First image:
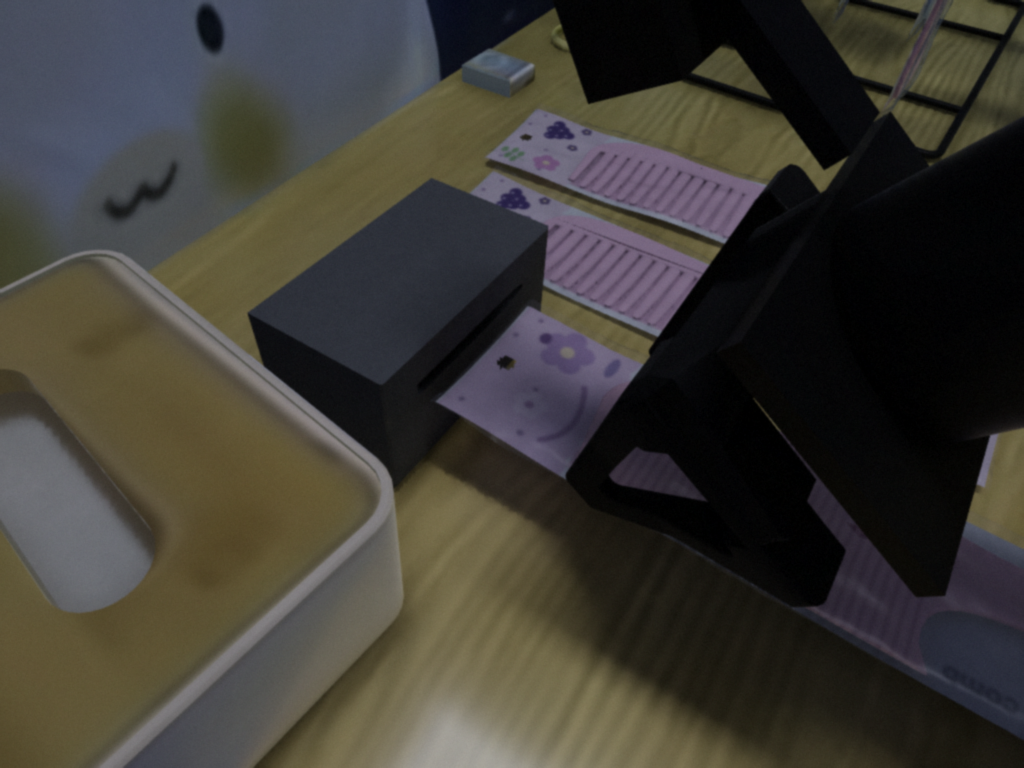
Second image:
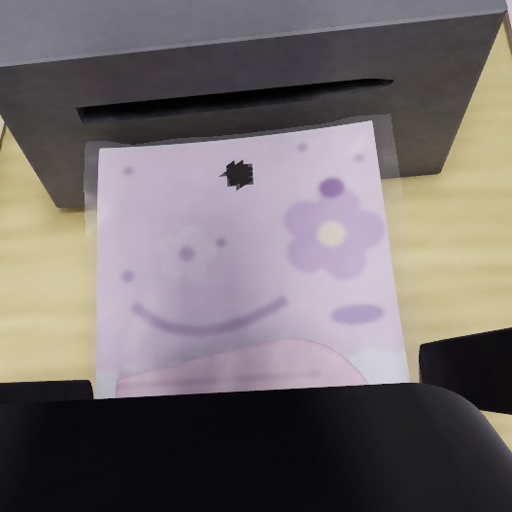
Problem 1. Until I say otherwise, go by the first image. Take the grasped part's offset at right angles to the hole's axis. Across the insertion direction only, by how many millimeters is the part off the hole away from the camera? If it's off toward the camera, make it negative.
+3.7 mm
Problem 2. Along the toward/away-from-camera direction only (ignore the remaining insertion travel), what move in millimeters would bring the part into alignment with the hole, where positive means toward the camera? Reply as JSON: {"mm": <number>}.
{"mm": 3.7}
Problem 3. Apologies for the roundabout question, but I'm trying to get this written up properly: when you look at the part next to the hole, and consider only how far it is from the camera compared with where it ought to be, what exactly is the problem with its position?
It's too far from the camera
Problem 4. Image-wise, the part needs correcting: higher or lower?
Higher
